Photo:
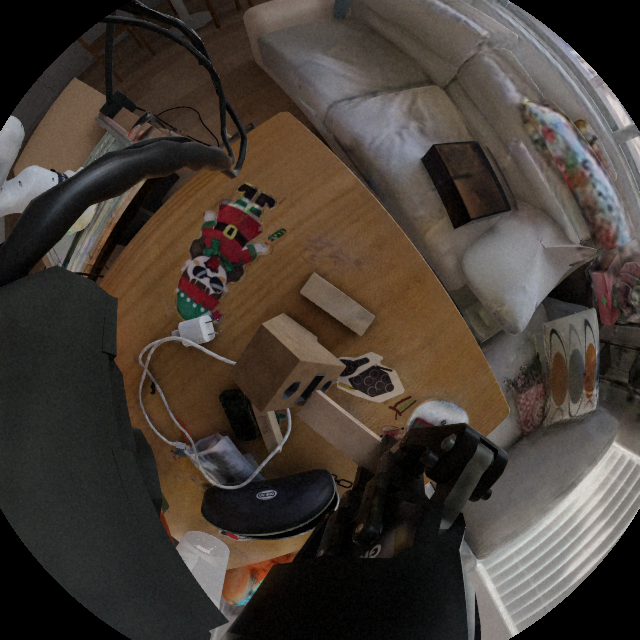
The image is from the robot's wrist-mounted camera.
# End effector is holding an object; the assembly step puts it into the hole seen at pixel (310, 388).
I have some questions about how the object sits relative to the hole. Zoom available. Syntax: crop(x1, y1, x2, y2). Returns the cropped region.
crop(260, 350, 400, 490)
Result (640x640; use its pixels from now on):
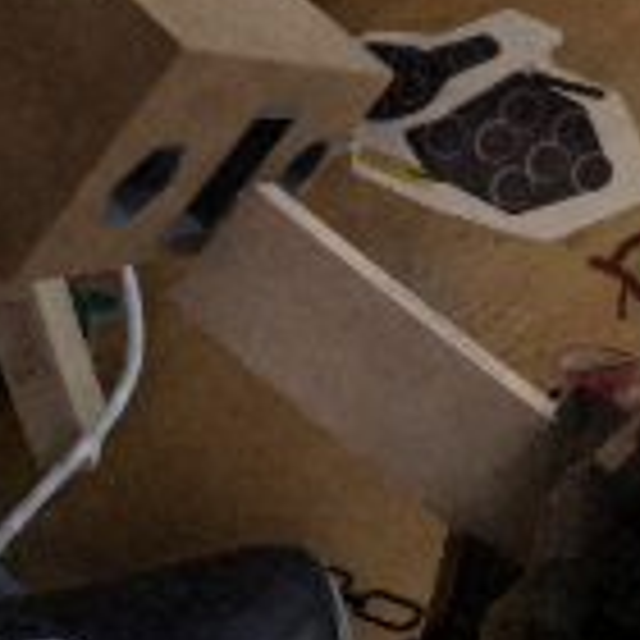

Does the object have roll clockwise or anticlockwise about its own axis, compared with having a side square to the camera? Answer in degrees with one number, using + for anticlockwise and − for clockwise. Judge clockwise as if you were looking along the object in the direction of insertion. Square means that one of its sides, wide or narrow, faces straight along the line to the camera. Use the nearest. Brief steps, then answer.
Across its leading end, its midline runs from (176, 291) to (264, 183)
Square to the camera, that would run from (173, 291) to (266, 184)
So it's rolled about 12° anticlockwise
Final answer: 12

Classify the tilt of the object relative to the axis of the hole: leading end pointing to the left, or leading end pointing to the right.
Left

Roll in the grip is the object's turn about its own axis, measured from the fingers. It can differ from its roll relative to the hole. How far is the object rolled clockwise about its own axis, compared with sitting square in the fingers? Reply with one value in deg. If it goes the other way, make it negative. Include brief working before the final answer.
Across its leading end, its midline runs from (176, 291) to (264, 183)
Square in the fingers, that would run from (181, 289) to (260, 184)
So it's rolled about 11° clockwise
Final answer: 11

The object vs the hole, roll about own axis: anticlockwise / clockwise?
Clockwise
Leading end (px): (220, 238)
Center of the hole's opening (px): (230, 177)
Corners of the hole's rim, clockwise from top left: (256, 118), (295, 118), (208, 231), (163, 238)
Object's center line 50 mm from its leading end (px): (453, 426)
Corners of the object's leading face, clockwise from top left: (254, 184), (274, 182), (189, 287), (163, 295)
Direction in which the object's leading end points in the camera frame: [-0.76, -0.56, 0.33]
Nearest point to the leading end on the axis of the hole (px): (248, 194)
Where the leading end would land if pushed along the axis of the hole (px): (203, 221)
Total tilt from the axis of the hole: 7°
